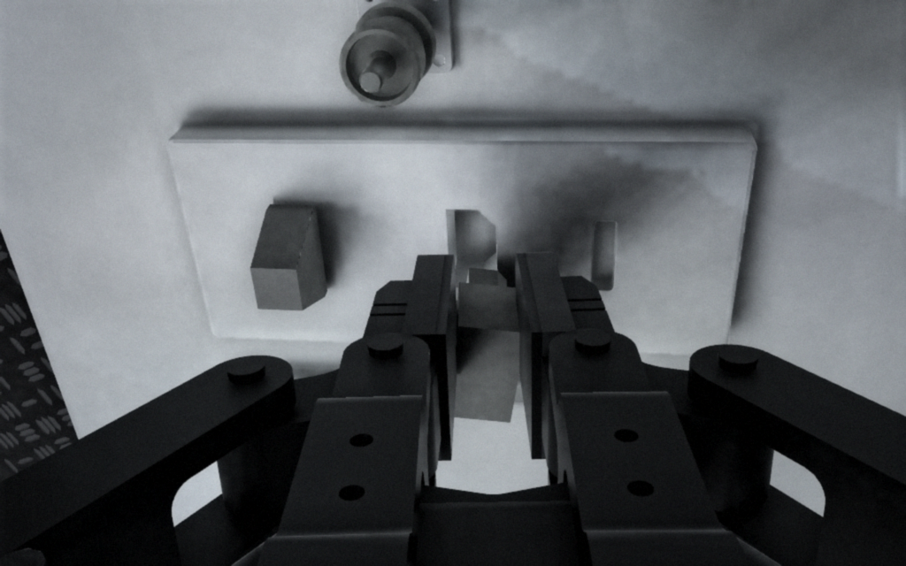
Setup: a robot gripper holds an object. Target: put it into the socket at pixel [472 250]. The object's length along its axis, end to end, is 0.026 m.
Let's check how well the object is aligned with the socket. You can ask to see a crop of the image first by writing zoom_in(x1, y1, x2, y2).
zoom_in(350, 150, 630, 430)
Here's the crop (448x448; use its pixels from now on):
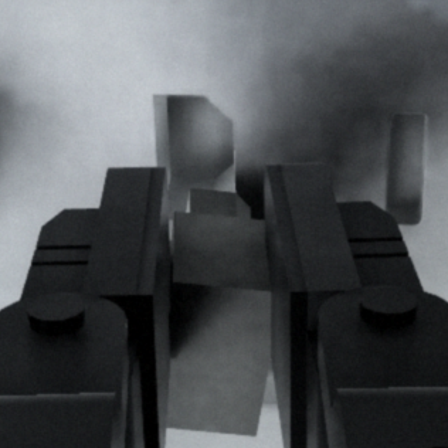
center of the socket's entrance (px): (195, 159)
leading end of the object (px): (212, 244)
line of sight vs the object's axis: 31.9°
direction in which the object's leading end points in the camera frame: [0.02, -0.51, 0.86]
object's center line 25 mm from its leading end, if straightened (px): (192, 361)
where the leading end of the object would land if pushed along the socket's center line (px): (215, 232)
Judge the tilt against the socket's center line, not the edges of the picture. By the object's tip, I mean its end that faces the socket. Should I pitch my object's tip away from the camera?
No.
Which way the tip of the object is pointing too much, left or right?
It points too much to the left.
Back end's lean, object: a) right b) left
a
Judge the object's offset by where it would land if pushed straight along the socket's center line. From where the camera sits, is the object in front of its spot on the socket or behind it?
behind
